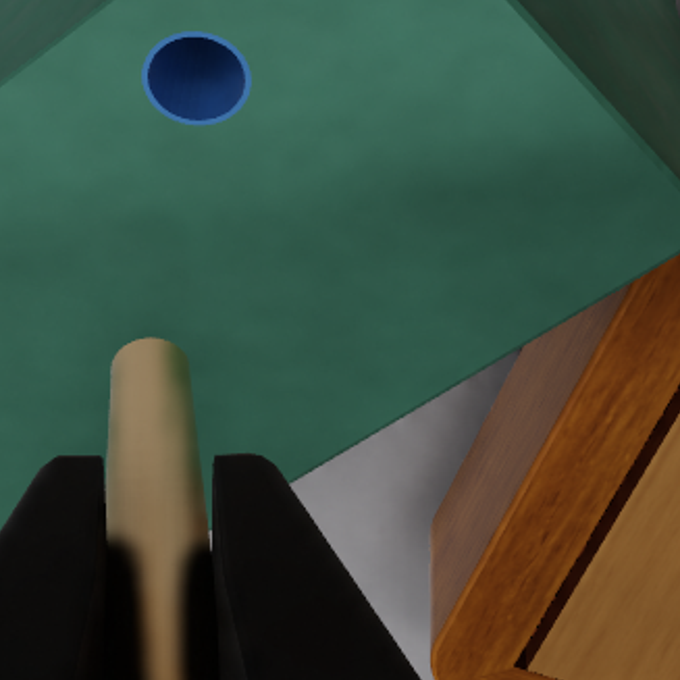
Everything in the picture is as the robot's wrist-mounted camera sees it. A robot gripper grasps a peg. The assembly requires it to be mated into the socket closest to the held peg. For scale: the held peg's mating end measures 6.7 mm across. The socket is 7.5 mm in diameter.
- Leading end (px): (150,370)
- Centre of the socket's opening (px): (196,79)
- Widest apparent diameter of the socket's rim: 98 px
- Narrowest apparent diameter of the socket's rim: 83 px
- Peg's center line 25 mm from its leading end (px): (159,651)
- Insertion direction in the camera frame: [0.12, -0.54, 0.83]
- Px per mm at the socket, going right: 13.1
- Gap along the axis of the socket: 32.2 mm
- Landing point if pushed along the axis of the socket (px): (196,104)
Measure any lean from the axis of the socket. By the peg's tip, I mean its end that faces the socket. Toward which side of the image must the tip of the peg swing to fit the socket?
Right
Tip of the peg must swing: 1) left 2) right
2
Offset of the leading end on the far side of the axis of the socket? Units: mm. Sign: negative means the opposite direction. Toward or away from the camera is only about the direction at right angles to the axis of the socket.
+2.2
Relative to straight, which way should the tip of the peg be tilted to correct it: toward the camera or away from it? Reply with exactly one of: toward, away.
toward
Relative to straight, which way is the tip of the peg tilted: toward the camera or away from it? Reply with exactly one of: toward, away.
away
